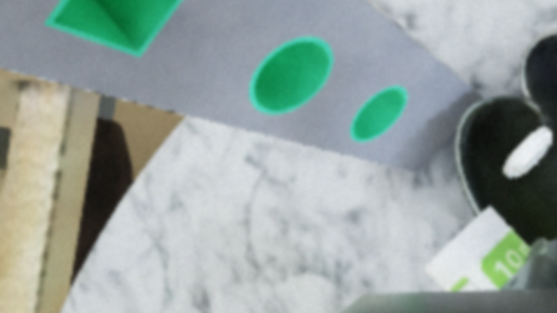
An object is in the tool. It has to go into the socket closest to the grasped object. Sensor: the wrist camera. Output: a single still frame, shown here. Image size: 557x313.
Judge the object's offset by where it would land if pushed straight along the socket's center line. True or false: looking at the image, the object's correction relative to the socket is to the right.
False
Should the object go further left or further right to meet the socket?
left
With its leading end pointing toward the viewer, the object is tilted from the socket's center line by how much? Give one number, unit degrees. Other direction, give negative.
+11.9
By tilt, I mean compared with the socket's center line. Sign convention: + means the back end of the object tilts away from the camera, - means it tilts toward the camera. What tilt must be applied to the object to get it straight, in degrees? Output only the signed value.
-11.9
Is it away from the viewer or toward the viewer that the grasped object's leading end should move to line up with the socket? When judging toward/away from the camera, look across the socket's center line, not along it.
Toward
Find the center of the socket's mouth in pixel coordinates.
[293, 77]
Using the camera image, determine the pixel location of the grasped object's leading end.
[457, 236]
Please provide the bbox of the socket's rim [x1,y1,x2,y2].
[254, 41, 328, 110]
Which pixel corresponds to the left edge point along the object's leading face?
[424, 268]
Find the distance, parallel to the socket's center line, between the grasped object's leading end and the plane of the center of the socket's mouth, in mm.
82.8 mm
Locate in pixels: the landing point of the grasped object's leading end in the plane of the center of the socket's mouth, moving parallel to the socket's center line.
[302, 74]
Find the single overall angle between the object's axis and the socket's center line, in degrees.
11.9
